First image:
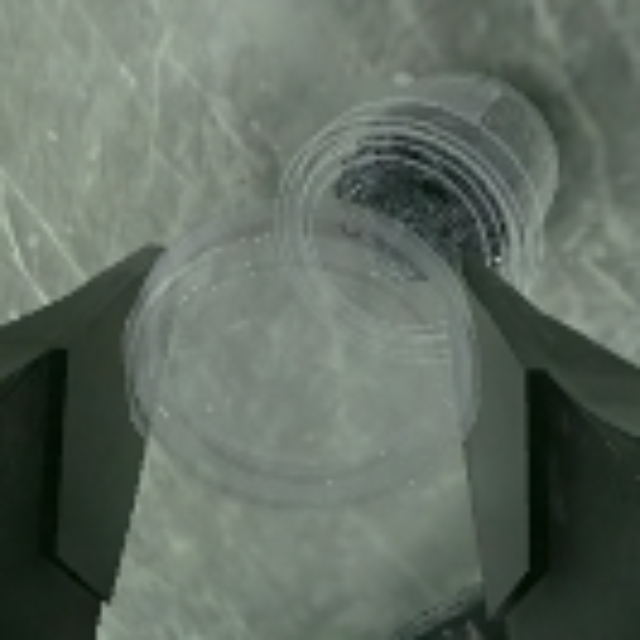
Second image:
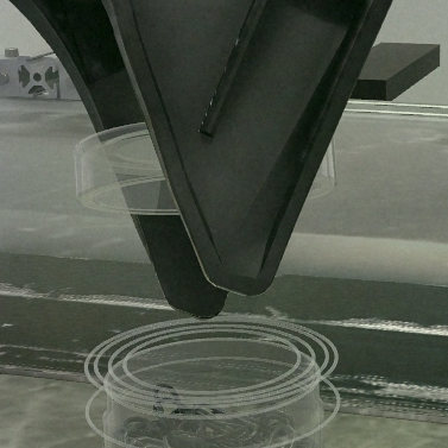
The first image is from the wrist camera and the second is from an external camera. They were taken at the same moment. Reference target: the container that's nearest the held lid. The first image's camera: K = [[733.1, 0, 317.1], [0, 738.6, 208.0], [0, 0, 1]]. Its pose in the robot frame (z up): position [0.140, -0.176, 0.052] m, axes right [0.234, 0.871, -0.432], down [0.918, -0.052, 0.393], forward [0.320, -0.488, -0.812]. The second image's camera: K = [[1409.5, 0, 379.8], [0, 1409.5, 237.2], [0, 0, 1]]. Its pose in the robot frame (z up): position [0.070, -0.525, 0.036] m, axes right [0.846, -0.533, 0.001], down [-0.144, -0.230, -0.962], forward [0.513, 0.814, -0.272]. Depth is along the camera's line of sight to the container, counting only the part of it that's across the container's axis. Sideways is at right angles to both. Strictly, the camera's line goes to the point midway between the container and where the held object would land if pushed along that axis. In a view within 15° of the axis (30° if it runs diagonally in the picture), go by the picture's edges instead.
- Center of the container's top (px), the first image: (393, 248)
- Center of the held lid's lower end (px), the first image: (303, 344)
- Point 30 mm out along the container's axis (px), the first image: (336, 319)
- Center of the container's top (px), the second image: (212, 356)
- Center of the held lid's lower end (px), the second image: (208, 195)
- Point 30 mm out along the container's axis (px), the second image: (208, 233)
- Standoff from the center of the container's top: 40 mm
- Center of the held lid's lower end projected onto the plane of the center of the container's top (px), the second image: (213, 359)
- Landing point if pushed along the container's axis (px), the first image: (384, 245)

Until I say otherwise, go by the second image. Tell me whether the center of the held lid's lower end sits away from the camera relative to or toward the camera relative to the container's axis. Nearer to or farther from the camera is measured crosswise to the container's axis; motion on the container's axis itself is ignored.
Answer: Toward

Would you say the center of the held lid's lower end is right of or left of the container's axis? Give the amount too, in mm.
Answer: 0 mm

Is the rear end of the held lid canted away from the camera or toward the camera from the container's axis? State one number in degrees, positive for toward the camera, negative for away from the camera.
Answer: -23

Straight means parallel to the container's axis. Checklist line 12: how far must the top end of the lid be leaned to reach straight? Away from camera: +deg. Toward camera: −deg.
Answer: -23°

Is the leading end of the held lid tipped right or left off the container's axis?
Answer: Right

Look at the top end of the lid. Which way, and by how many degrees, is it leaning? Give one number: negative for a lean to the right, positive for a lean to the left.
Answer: +2°
